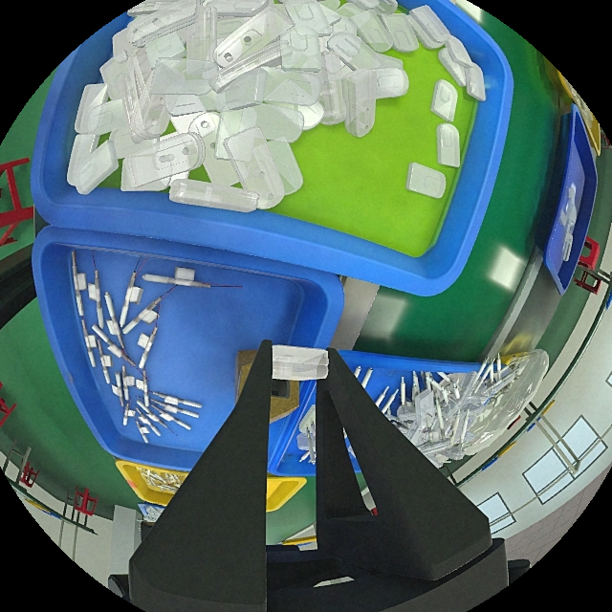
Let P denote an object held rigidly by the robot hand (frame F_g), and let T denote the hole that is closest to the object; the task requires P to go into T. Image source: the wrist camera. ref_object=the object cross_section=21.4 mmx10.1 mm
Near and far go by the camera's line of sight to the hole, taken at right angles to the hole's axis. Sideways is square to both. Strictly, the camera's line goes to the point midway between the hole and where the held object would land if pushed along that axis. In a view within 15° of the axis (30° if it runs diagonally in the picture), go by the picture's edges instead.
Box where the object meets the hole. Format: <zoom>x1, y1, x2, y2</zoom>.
<zoom>190, 220, 390, 420</zoom>
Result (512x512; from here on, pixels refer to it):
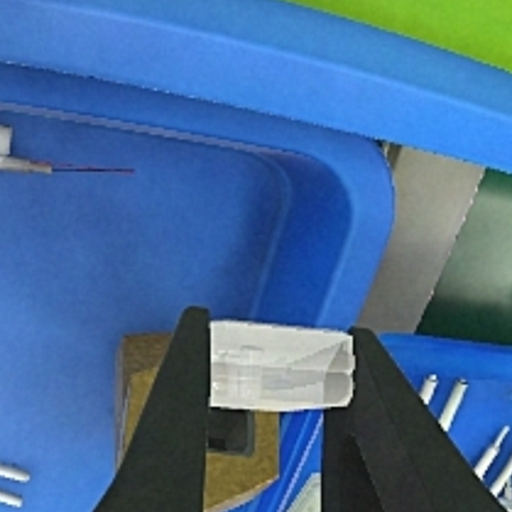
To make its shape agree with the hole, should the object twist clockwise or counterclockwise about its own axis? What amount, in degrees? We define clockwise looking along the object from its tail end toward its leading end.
Clockwise, 2°
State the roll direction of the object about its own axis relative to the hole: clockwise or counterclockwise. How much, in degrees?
Counterclockwise, 2°
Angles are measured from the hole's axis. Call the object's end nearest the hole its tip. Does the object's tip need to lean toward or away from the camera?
It needs to lean toward the camera.
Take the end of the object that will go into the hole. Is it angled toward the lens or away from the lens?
Away from the lens
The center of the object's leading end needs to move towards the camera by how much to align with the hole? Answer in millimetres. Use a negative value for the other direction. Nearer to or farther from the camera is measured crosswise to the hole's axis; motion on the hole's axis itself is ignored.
-3
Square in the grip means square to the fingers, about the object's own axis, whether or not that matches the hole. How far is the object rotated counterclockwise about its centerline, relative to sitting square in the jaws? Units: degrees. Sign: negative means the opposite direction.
1
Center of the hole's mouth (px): (204, 426)
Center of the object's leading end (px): (232, 384)
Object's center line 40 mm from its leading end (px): (270, 367)
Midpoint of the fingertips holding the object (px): (271, 340)
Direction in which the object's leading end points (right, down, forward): [-0.24, 0.32, 0.92]
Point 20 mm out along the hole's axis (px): (220, 399)
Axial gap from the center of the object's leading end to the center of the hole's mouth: 36 mm
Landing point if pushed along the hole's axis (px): (201, 435)
